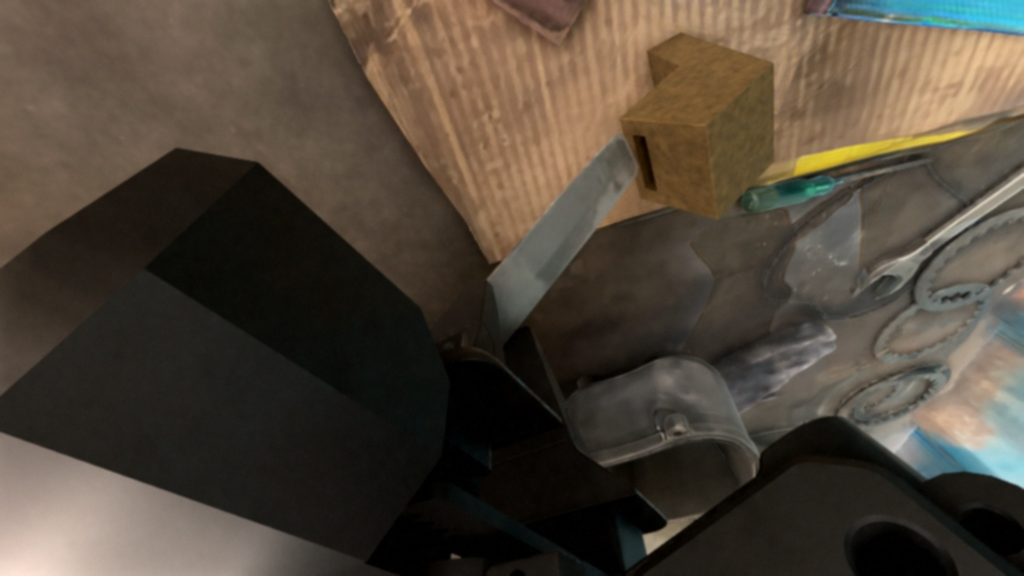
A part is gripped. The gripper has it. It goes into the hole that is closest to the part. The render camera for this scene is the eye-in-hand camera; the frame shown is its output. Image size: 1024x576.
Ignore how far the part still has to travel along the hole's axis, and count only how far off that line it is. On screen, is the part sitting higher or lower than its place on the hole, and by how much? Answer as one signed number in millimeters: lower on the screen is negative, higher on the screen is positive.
+9 mm
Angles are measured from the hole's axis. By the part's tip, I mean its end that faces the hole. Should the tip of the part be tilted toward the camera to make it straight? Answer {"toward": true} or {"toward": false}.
{"toward": true}
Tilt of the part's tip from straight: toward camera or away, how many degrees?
Away, 2°
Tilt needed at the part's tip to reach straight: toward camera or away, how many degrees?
Toward, 2°
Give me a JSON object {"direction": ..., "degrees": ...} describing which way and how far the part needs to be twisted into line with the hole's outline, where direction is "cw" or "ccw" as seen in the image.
{"direction": "cw", "degrees": 8}
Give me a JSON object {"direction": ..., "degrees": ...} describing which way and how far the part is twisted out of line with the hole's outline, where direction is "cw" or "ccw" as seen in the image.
{"direction": "ccw", "degrees": 8}
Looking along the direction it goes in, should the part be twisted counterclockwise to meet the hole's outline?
No.
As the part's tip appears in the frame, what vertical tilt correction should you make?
Tip tilted down
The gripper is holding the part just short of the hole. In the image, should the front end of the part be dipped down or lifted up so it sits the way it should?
down
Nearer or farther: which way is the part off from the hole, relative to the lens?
Nearer
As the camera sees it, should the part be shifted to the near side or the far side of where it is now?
the far side
